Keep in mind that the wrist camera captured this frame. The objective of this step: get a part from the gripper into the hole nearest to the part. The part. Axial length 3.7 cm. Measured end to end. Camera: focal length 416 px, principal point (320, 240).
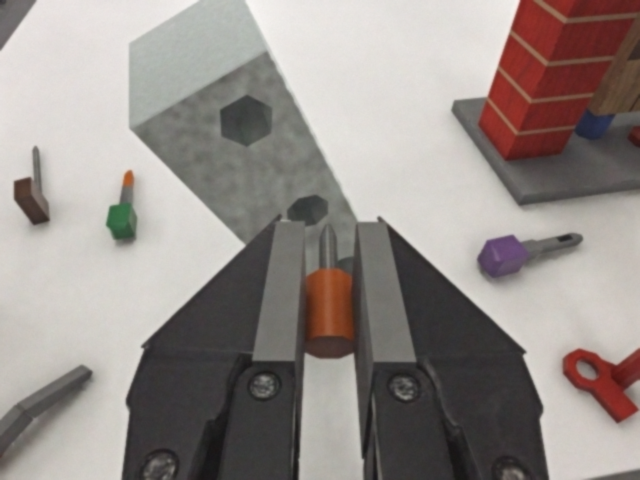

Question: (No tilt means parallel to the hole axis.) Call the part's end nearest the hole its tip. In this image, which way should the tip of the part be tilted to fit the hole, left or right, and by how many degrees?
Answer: Left, 16 degrees
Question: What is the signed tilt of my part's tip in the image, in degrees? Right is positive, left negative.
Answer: 16°
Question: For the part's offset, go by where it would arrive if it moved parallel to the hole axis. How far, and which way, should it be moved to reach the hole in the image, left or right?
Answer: 4.0 mm left
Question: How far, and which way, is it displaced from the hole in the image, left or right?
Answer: 4.0 mm right
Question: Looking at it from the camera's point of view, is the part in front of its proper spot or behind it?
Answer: front
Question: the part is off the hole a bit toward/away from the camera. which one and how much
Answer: toward, 6.0 mm
